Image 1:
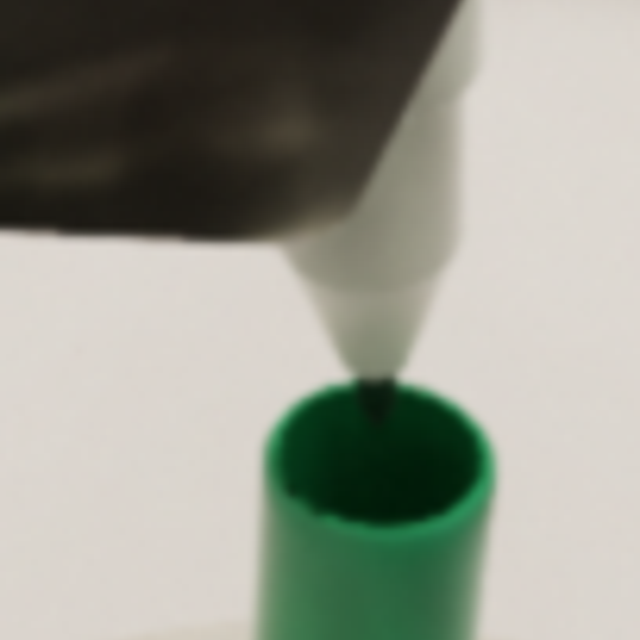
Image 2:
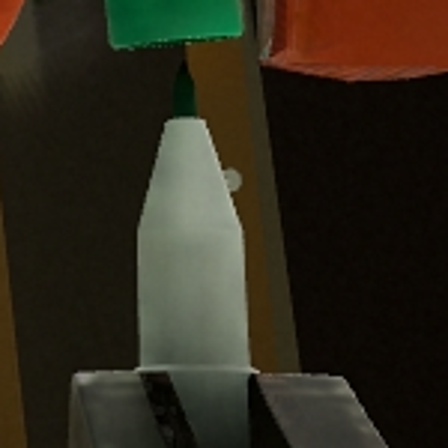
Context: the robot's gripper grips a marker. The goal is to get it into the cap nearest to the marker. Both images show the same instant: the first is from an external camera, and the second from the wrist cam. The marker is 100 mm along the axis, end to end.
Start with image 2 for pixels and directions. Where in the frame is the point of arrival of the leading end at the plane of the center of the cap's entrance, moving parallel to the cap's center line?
(180, 41)

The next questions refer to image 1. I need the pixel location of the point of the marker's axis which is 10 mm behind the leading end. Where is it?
(372, 283)

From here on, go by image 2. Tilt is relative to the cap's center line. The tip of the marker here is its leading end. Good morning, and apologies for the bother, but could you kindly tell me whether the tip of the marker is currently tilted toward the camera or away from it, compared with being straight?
Away

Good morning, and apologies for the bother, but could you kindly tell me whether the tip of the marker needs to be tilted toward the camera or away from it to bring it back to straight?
Toward

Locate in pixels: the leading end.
(182, 59)

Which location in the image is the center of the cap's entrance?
(176, 42)

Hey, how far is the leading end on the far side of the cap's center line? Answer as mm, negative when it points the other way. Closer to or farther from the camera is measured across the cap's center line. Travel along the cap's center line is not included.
-0.1

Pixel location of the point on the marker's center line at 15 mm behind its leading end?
(190, 245)

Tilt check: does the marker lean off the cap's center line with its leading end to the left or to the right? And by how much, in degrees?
4.0 degrees right

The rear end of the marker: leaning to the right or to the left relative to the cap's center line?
Left

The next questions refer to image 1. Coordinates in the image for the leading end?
(377, 428)

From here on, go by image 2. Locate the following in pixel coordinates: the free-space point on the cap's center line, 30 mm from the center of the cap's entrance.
(218, 416)

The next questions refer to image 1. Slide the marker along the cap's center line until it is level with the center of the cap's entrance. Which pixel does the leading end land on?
(375, 450)

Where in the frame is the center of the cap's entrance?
(380, 455)
